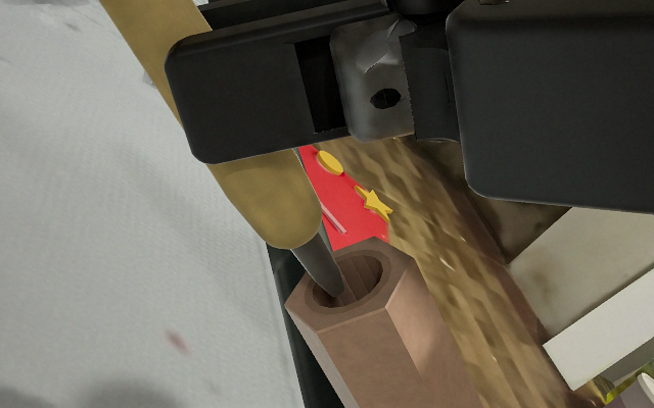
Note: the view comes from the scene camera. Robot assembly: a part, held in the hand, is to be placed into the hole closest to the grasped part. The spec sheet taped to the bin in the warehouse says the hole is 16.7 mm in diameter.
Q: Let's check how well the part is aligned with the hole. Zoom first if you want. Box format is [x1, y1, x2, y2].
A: [210, 110, 460, 360]
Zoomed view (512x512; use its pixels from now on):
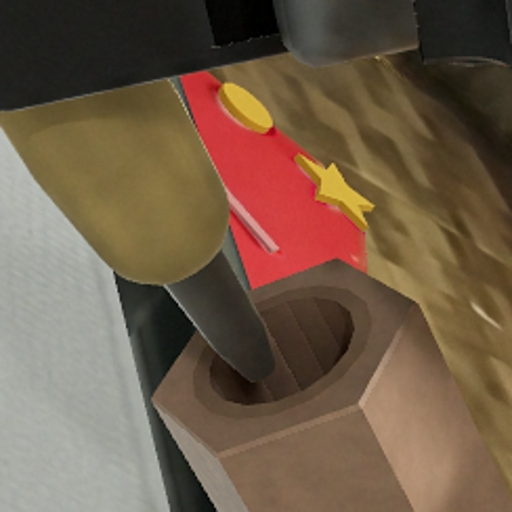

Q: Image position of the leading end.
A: [261, 370]

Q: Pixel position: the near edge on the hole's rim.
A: [303, 390]

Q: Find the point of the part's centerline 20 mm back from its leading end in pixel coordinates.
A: [168, 230]

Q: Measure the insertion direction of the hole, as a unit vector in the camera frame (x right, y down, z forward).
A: [0.40, 0.78, 0.48]

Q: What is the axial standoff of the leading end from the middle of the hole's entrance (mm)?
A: 1

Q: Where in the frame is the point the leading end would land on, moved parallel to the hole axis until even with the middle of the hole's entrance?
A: [263, 373]

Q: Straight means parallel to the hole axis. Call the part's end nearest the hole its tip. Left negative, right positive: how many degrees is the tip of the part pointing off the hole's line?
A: 4.1°

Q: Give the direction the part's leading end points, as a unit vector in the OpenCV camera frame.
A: [0.47, 0.75, 0.47]

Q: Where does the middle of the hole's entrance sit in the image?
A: [280, 349]

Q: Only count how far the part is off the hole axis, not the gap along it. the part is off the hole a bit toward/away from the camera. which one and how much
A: toward, 2 mm

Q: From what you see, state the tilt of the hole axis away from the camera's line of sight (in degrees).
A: 55.6

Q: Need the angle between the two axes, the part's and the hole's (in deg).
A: 4.1
